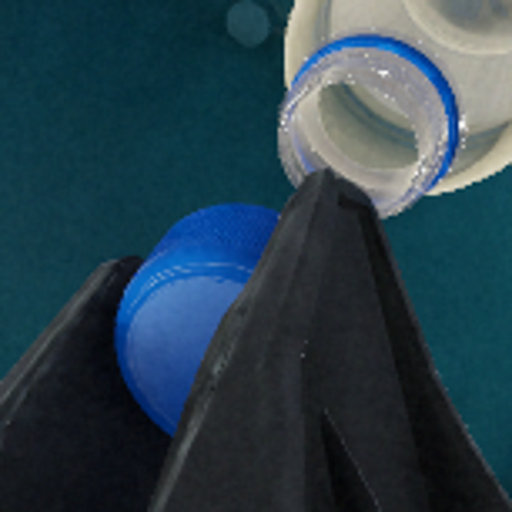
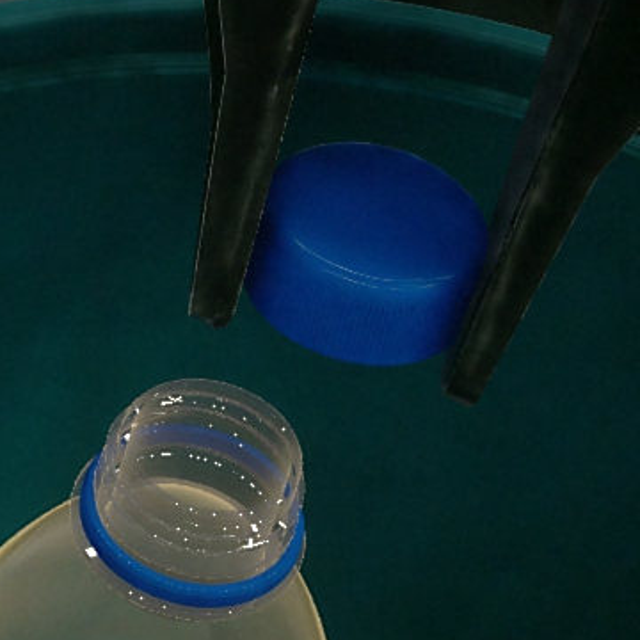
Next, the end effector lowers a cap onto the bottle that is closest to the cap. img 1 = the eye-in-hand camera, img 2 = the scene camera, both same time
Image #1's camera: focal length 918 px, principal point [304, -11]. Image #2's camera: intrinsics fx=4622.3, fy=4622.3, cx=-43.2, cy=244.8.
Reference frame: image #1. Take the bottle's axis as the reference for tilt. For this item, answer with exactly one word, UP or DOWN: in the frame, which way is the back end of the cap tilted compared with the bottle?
DOWN
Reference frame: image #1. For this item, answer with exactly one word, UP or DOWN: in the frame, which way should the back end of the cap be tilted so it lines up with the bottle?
UP
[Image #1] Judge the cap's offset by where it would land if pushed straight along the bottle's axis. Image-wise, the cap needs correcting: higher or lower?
Higher
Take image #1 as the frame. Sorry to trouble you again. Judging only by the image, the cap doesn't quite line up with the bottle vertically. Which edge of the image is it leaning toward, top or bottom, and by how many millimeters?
Bottom, 12.9 mm
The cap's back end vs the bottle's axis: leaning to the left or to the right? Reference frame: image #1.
right
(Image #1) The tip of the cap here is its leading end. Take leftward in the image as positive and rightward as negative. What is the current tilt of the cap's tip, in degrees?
3°
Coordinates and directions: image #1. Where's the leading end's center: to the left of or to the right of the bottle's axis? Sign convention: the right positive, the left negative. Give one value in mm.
-6.2
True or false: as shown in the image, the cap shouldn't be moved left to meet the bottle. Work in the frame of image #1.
True
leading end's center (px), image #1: [252, 306]
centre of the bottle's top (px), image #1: [350, 148]
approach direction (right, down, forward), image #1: [0.31, -0.19, 0.93]
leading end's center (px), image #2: [355, 285]
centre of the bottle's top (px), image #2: [211, 446]
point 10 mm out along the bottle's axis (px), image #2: [227, 396]
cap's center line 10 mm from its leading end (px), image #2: [372, 227]
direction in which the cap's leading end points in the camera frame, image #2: [-0.16, 0.74, 0.65]
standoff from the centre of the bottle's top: 27.8 mm
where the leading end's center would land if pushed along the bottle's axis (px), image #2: [307, 428]
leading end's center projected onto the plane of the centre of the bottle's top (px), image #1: [313, 219]
